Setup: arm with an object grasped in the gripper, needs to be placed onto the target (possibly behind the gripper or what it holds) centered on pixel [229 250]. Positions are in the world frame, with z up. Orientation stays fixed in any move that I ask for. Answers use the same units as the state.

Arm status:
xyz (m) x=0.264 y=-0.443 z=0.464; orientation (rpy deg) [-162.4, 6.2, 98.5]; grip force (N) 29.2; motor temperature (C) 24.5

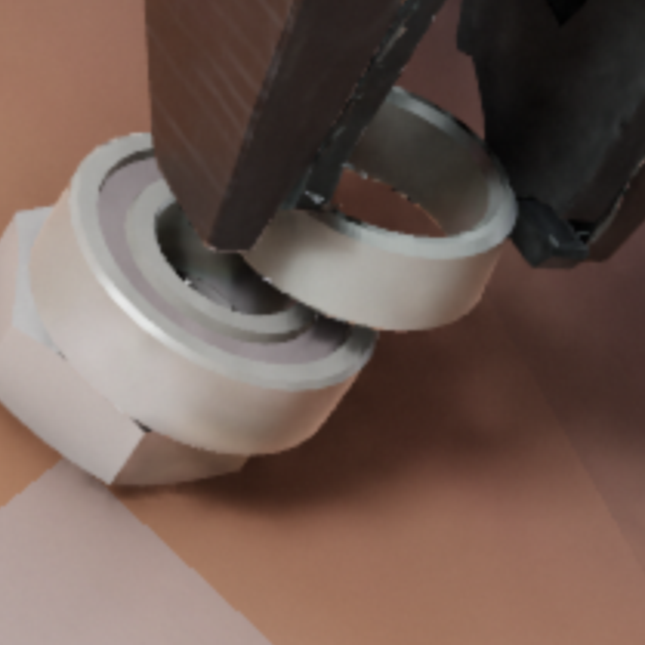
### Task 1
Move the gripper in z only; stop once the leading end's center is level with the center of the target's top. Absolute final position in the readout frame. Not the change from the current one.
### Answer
x=0.264 y=-0.443 z=0.461
